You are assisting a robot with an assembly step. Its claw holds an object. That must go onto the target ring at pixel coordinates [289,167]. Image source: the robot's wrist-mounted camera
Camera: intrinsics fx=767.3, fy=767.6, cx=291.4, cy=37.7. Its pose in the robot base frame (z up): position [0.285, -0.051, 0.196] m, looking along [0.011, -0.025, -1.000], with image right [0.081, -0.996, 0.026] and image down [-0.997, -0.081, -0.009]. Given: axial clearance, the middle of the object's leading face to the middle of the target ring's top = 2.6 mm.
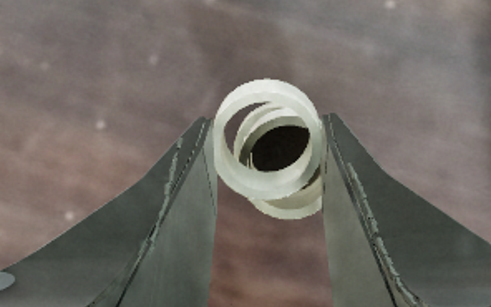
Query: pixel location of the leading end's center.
[267, 130]
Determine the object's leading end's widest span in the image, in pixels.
106 px
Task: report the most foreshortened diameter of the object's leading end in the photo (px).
102 px
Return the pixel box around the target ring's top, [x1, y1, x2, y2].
[238, 115, 341, 218]
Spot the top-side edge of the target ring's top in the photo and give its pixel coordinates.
[289, 114]
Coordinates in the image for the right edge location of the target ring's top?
[341, 167]
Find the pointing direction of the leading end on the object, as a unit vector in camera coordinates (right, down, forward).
[-0.01, -0.16, 0.99]
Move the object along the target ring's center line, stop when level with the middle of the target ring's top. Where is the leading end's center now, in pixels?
[267, 129]
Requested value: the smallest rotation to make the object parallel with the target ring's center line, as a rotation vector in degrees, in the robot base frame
[0, 10, 0]
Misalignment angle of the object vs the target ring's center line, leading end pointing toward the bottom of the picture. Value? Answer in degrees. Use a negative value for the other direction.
-10
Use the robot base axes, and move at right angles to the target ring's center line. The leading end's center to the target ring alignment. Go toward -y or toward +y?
-y
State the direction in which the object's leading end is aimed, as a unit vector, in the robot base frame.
[0.17, 0.00, -0.98]
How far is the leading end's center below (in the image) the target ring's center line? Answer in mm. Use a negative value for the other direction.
-7.7
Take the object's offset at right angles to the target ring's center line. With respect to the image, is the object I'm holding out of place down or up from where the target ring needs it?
up
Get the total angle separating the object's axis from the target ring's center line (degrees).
10°
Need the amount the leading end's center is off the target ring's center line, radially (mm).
8.9 mm
